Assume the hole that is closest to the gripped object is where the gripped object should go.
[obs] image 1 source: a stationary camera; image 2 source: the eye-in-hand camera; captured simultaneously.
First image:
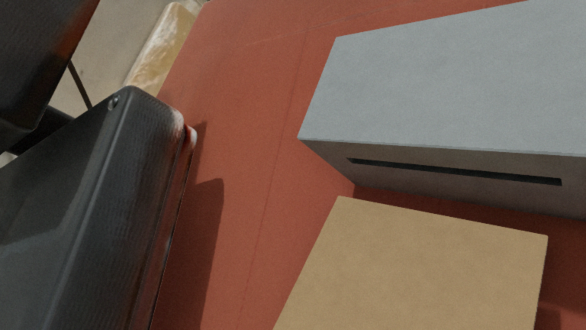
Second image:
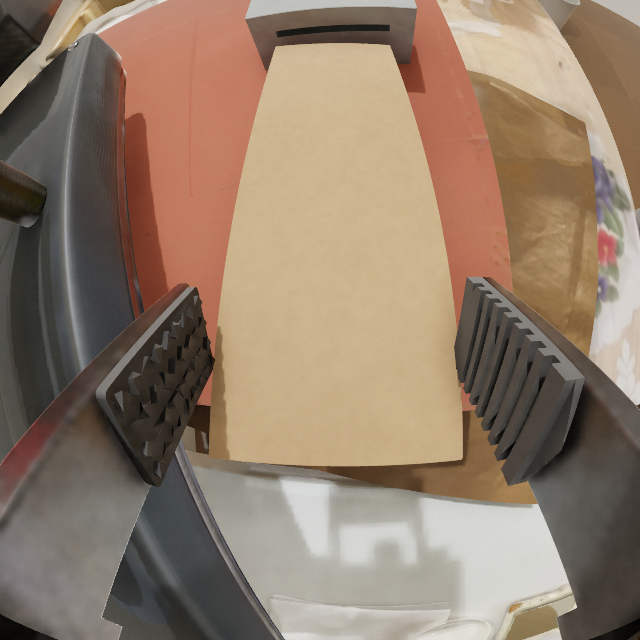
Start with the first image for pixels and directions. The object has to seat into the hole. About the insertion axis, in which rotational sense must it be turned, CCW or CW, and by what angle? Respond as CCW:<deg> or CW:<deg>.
CCW:4.2
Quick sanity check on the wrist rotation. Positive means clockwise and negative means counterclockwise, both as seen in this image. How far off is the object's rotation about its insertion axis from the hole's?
4.2°
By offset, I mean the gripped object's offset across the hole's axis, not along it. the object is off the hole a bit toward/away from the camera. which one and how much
away, 3 mm
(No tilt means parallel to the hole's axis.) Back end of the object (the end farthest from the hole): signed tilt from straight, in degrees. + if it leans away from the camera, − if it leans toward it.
-13.7°
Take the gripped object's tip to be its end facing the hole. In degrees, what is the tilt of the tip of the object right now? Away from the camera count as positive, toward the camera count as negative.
+13.7°
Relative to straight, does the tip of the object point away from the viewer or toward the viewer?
away
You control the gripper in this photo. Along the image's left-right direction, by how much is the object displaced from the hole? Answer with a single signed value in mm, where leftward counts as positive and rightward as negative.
-1 mm
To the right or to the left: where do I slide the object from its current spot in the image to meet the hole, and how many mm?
To the left, 1 mm
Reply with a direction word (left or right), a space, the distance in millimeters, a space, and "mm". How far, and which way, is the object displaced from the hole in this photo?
right 1 mm
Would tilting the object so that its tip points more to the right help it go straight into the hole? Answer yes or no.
no
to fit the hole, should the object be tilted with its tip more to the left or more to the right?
left
